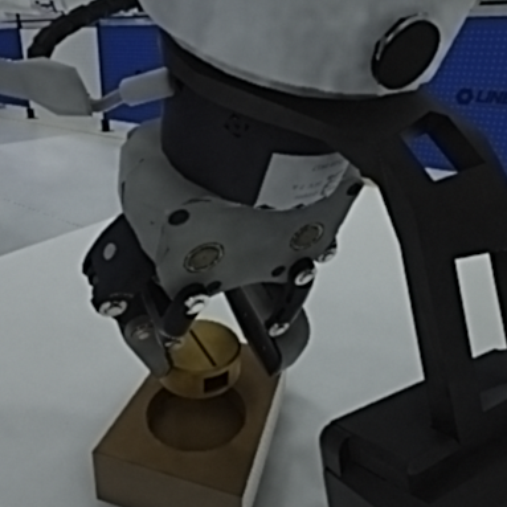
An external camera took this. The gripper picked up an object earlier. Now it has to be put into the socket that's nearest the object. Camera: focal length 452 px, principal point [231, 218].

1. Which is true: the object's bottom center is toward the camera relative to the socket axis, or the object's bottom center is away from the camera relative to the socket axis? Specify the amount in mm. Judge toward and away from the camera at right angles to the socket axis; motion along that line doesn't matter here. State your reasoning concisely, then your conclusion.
Bottom at [199, 369], socket at [196, 410]
Gap along the axis ≈ 8.7 mm
Pushed straight in, it lands at [199, 383]
Its miss has a component of 26.8 px away from the camera
Scale that way ≈ 1.5 px/mm
Offset = 26.8 / 1.5 = 17.9 mm
Answer: 17.9 mm away
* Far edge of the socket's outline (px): [196, 376]
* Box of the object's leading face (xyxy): [157, 343, 239, 400]
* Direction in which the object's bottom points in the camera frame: [-0.02, 0.92, 0.39]
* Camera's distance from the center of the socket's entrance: 22.6 cm
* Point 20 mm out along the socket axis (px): [196, 374]
